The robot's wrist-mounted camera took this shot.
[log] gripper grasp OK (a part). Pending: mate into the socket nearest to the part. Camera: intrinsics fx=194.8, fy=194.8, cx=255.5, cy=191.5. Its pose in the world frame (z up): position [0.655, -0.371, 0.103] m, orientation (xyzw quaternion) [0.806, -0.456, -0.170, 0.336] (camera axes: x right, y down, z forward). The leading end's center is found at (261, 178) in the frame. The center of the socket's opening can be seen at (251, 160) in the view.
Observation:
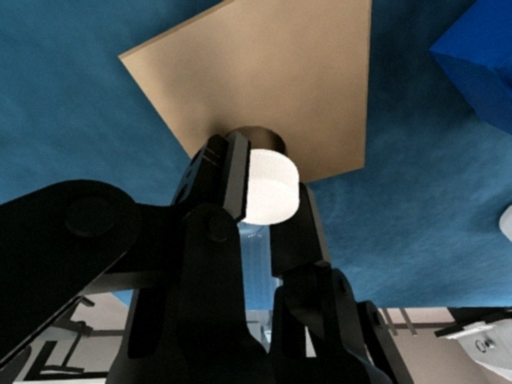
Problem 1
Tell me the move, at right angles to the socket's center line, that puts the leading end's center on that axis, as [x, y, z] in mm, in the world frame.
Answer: [0.5, 4.8, 0.0]
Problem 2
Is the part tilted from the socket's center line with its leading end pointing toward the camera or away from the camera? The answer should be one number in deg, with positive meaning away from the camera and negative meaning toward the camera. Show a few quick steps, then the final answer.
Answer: If it were straight, the part would be seen about 40° from end-on
It's seen about 47° from end-on
Its rear end leans 47 - 40 = 7° away from the camera, so its leading end points toward the camera
So: -7
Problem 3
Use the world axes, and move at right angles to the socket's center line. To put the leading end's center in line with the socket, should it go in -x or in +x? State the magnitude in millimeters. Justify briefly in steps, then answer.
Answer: Move right ≈ -3.7 mm, along [0.56, -0.83, 0.00]
Move away from the camera ≈ -3.1 mm, along [-0.83, -0.56, 0.00]
x: -3.7 × 0.56 + -3.1 × -0.83 = 0.5 mm
So: 0.5 mm +x
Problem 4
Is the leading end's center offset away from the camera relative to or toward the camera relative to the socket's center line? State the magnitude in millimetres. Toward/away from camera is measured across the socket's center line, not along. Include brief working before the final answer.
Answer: Leading end at (261, 178), socket at (251, 160)
Gap along the axis ≈ 9.2 mm
Pushed straight in, it lands at (260, 165)
Its miss has a component of 5.5 px away from the camera
Scale that way ≈ 1.77 px/mm
Offset = 5.5 / 1.77 = 3.1 mm
So: 3.1 mm away
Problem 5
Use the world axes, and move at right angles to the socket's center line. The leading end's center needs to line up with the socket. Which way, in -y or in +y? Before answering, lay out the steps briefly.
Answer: Move right ≈ -3.7 mm, along [0.56, -0.83, 0.00]
Move away from the camera ≈ -3.1 mm, along [-0.83, -0.56, 0.00]
y: -3.7 × -0.83 + -3.1 × -0.56 = 4.8 mm
So: +y
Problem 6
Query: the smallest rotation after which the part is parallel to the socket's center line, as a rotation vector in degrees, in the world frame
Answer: [2, 10, 0]
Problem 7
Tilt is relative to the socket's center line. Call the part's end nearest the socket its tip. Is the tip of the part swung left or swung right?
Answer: It's swung right.
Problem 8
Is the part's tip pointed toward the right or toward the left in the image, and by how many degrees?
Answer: Toward the right, 7°
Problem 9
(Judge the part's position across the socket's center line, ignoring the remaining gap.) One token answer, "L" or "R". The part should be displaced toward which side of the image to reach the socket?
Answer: L
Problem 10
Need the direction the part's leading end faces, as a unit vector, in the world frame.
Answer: [0.17, -0.03, -0.99]
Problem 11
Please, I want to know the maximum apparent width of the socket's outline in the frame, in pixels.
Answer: 73
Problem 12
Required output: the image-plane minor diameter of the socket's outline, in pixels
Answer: 61
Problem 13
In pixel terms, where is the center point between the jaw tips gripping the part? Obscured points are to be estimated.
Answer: (261, 185)
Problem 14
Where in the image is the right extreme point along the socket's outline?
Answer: (288, 158)
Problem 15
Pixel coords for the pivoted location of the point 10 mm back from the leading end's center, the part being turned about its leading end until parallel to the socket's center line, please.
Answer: (262, 194)
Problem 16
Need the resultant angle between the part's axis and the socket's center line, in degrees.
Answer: 10
